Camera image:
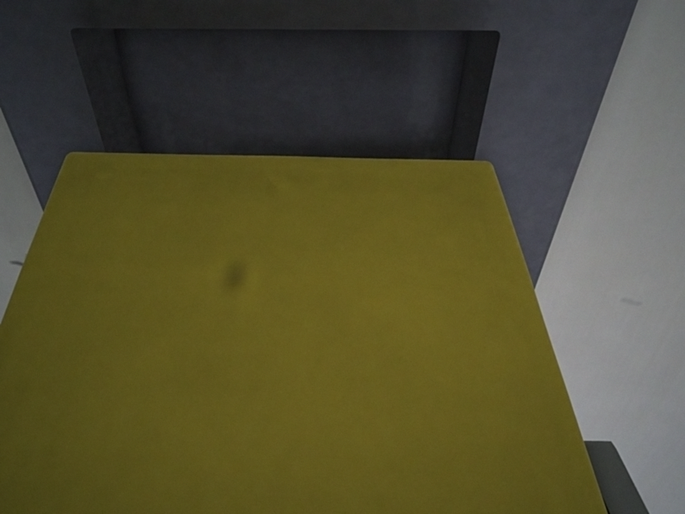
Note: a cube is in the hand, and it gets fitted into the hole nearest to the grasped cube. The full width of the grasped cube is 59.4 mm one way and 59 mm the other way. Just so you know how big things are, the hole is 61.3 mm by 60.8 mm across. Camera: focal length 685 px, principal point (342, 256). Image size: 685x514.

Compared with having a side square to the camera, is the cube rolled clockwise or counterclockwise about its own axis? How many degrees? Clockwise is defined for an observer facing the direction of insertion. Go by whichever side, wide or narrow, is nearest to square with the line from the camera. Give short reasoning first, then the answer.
Across its leading end, its midline runs from (105, 294) to (455, 296)
Square to the camera, that would run from (105, 293) to (455, 297)
So it's rolled about 0°
So: 0°

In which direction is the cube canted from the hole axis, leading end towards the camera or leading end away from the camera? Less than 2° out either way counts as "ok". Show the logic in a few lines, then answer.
If it were straight, the cube would be seen about 51° from end-on
It's seen about 48° from end-on
Its back end leans 51 - 48 = 3° towards the camera, so its leading end points away from the camera
So: Away

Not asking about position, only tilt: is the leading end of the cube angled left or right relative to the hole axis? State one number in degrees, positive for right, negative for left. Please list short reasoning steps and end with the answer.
Leading end at (284, 295)
30 mm back along its center line: (281, 458)
If it were straight, that would be at (278, 462)
The difference has a component of 3.2 px right
At about 7.23 px/mm, that's 3.2 / 7.23 = 0.4 mm
Its back end leans asin(0.4 / 30) = 1° that way, so its leading end points left
So: -1

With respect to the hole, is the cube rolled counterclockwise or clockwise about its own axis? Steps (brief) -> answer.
Across its leading end, its midline runs from (105, 294) to (455, 296)
Matched to the hole, that would run from (107, 299) to (456, 292)
So it's rolled about 2° clockwise
So: Clockwise

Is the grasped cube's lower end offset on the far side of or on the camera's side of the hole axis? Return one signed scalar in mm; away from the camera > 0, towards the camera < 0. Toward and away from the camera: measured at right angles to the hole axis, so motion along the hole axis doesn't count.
9.8
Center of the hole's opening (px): (294, 191)
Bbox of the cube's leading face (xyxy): [65, 148, 493, 395]
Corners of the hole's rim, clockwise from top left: (68, 27), (501, 30), (444, 300), (149, 303)
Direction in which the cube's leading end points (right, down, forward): [-0.05, -0.71, 0.70]

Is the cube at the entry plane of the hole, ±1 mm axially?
No
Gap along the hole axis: 15.4 mm
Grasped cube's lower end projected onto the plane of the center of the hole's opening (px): (286, 231)
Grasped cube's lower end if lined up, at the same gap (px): (292, 256)
